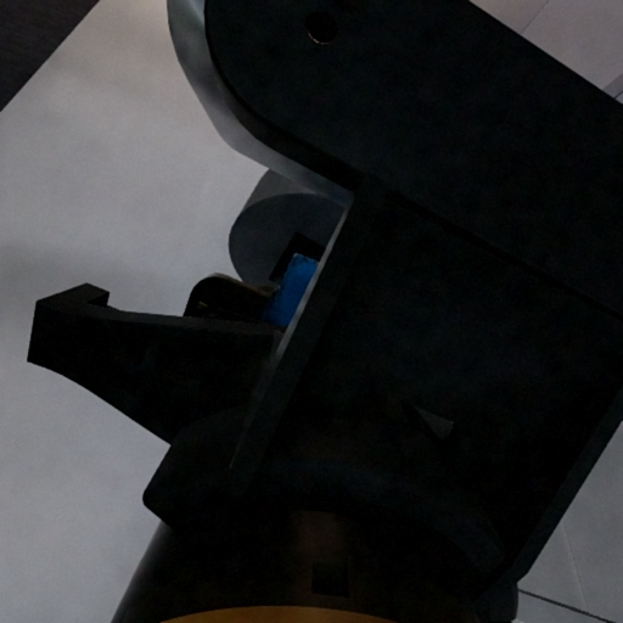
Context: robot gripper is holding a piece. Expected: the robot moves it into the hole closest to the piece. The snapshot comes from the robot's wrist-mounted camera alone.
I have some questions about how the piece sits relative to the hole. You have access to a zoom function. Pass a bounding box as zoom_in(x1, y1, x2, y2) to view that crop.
zoom_in(210, 150, 430, 370)
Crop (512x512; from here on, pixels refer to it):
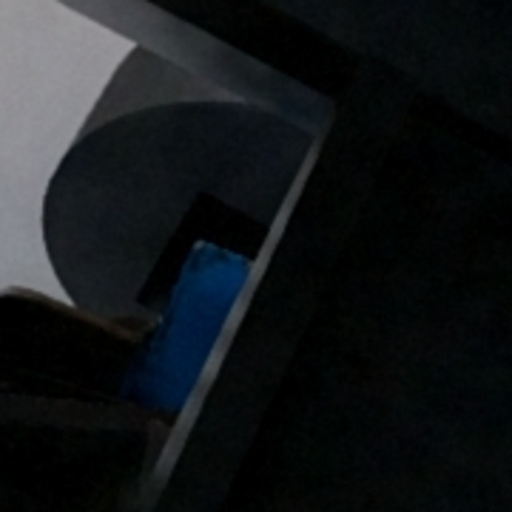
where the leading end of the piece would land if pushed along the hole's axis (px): (270, 300)
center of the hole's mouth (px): (250, 297)

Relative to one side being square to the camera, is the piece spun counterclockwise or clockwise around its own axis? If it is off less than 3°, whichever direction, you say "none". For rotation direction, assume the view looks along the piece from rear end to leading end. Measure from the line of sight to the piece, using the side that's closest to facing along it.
clockwise
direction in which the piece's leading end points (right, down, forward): [0.28, -0.83, 0.48]

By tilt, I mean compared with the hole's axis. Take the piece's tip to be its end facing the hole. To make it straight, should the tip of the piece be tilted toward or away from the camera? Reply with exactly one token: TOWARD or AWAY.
AWAY

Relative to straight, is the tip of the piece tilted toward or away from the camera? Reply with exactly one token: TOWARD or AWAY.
TOWARD
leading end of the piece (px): (261, 328)

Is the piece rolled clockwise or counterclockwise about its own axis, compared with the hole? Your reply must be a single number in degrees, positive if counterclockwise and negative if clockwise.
6

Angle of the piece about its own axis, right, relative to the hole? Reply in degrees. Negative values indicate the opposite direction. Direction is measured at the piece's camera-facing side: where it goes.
-6

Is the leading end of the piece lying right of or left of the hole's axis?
right

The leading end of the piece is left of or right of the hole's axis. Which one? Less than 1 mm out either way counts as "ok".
right
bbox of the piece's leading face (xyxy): [153, 234, 393, 399]
